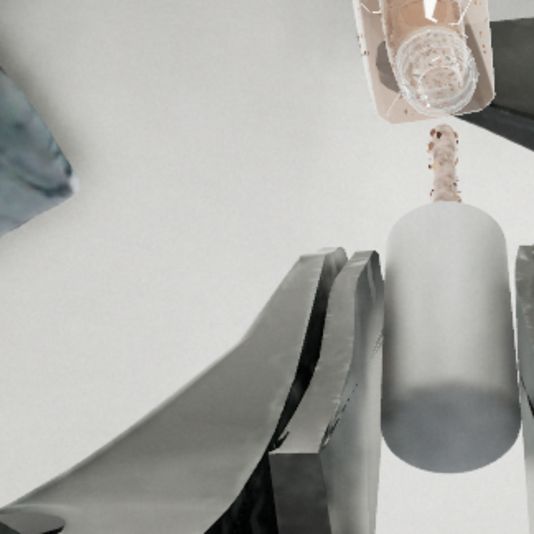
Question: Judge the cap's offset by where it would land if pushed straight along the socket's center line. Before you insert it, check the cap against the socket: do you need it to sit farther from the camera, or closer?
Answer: Farther

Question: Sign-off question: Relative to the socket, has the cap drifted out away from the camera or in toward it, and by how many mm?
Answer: In toward the camera, 0.8 mm

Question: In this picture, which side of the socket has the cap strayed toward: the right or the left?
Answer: It has strayed toward the left.

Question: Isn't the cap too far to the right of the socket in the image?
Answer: No

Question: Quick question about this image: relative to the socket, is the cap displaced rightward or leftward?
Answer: It's displaced leftward.

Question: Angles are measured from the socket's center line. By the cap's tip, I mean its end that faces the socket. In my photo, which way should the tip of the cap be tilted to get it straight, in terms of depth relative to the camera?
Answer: Away from the camera

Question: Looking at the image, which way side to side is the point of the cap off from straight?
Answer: Right

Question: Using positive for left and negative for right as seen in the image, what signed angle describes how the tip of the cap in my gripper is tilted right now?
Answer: -7°

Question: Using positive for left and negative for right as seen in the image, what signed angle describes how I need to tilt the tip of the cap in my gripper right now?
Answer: 7°
